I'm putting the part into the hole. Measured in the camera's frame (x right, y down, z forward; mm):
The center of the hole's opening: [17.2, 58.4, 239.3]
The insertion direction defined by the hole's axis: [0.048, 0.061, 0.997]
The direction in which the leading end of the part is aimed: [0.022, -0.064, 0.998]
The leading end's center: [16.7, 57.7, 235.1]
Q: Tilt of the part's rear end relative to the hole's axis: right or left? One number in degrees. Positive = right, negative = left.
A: 1

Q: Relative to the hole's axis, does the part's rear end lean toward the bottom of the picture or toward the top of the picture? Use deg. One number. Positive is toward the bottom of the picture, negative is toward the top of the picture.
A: 7

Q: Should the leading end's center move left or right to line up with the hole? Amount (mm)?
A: 0.4 mm right
